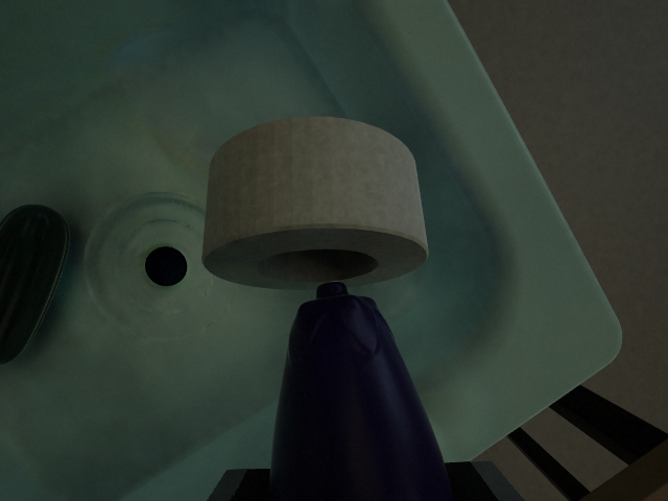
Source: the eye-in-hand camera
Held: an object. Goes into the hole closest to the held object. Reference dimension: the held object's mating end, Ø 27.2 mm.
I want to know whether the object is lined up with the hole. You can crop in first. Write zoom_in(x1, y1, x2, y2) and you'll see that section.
zoom_in(140, 121, 520, 501)
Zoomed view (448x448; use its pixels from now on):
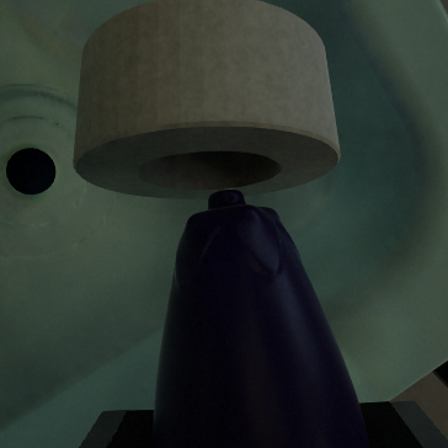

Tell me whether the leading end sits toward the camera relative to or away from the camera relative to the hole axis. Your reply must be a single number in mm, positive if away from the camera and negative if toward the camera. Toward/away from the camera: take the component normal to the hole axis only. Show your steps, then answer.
Leading end at (224, 190), hole at (209, 173)
Gap along the axis ≈ 3.8 mm
Pushed straight in, it lands at (223, 172)
Its miss has a component of 0.6 px toward the camera
Scale that way ≈ 1.28 px/mm
Offset = 0.6 / 1.28 = 0.5 mm
So: -0.5

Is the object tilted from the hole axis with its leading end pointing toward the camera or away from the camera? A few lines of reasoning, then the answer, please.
If it were straight, the object would be seen about 77° from end-on
It's seen about 80° from end-on
Its rear end leans 80 - 77 = 3° away from the camera, so its leading end points toward the camera
So: toward

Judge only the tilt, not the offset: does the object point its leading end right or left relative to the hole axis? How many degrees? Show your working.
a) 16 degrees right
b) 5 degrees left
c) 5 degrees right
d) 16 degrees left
Leading end at (224, 190)
30 mm back along its center line: (247, 353)
If it were straight, that would be at (232, 356)
The difference has a component of 15.7 px right
At about 5.58 px/mm, that's 15.7 / 5.58 = 2.8 mm
Its rear end leans asin(2.8 / 30) = 5° that way, so its leading end points left
So: b
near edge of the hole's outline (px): (207, 151)
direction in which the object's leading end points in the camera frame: [-0.14, -0.95, 0.27]
